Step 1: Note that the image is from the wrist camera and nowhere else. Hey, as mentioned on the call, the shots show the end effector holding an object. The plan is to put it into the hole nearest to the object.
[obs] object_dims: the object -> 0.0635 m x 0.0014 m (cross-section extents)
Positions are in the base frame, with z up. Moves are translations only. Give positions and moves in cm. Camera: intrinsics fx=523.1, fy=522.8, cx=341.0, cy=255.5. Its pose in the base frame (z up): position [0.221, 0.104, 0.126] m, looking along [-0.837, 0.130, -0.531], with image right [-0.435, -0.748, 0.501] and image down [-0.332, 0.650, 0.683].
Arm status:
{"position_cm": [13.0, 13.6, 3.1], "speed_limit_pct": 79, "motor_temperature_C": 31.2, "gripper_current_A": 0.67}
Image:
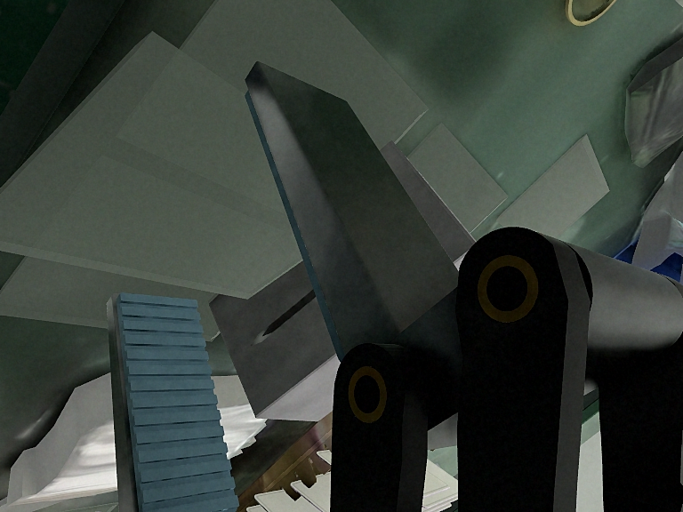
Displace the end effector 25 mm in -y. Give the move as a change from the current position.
[0.0, -2.5, 0.0]
